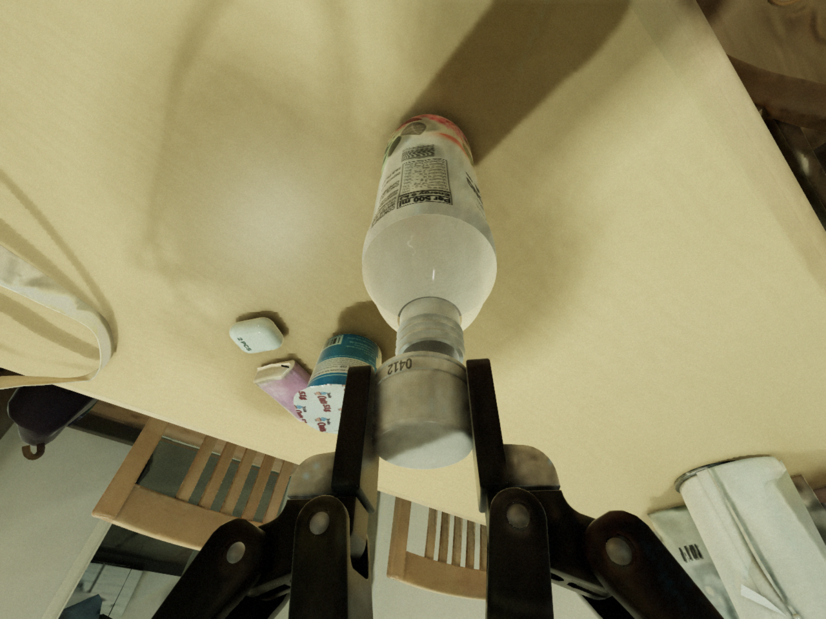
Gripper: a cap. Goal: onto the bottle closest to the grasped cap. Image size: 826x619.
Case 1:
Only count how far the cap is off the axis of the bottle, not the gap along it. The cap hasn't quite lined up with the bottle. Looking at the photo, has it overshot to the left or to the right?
It has overshot to the left.
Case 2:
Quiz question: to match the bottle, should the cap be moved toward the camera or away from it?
Away from it
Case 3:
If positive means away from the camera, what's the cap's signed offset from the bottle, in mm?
-6.8 mm
